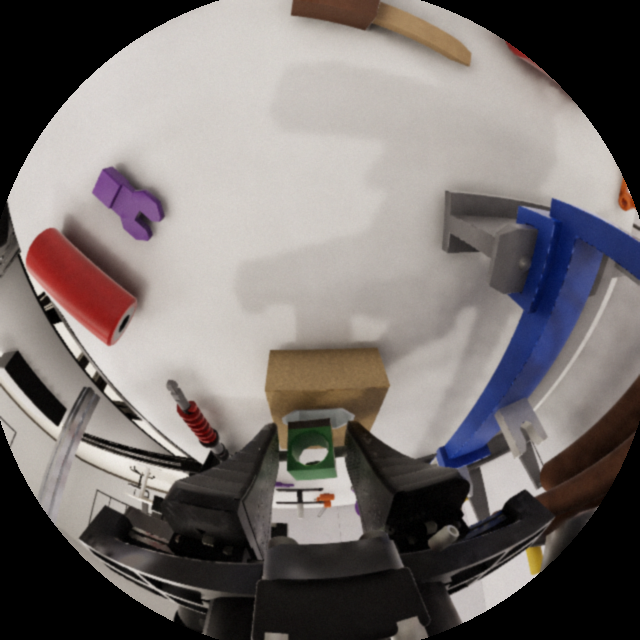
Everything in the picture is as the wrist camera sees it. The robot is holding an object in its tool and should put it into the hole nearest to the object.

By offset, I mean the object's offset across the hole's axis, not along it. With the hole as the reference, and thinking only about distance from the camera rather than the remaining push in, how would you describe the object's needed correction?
Further from the camera

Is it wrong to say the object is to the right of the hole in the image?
Yes

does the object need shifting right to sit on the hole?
yes

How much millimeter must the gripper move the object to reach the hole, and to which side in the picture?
4.0 mm to the right

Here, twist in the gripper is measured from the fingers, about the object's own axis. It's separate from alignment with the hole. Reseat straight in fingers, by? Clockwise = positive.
+9°
